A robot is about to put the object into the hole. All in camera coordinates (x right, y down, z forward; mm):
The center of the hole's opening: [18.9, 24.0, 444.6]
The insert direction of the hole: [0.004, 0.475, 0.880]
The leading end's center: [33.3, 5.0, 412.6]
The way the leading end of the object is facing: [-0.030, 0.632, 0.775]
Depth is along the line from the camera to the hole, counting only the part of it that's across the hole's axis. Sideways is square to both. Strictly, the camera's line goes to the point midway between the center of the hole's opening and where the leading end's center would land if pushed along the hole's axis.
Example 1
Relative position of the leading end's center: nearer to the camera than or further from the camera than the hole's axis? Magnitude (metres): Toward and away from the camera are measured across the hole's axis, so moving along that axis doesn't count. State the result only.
0.003 m further
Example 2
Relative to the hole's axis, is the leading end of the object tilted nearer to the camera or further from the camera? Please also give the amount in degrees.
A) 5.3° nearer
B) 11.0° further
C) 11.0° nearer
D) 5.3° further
C
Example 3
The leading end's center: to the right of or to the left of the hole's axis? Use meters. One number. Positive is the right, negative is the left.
0.014
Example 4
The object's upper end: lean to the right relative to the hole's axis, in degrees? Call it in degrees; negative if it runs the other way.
0.6
